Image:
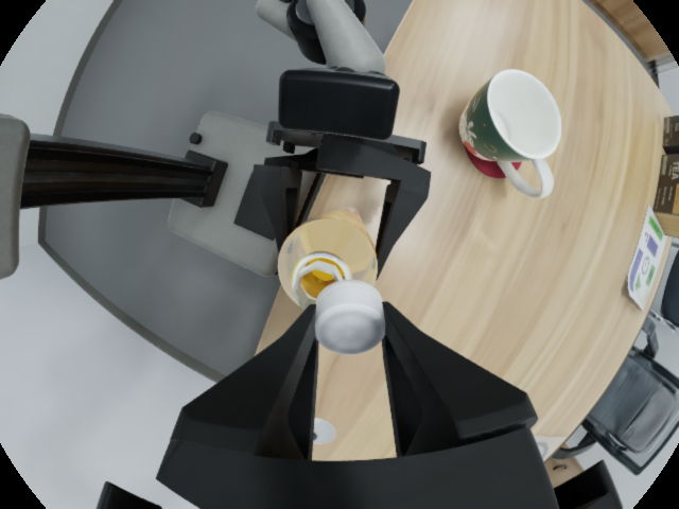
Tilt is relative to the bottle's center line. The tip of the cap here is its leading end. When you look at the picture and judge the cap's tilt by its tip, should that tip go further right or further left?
The tip should go further right.
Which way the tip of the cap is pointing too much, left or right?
It points too much to the left.
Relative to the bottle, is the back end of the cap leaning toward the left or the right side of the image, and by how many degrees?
Toward the right side, 6 degrees
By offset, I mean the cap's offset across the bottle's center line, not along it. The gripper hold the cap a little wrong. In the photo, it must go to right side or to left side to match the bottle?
Left side
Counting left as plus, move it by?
15.5 mm
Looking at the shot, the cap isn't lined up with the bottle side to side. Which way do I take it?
Left
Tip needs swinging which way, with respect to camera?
Away from the camera.
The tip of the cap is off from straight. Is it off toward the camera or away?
toward
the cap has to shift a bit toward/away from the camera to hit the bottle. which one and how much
toward, 2.0 mm
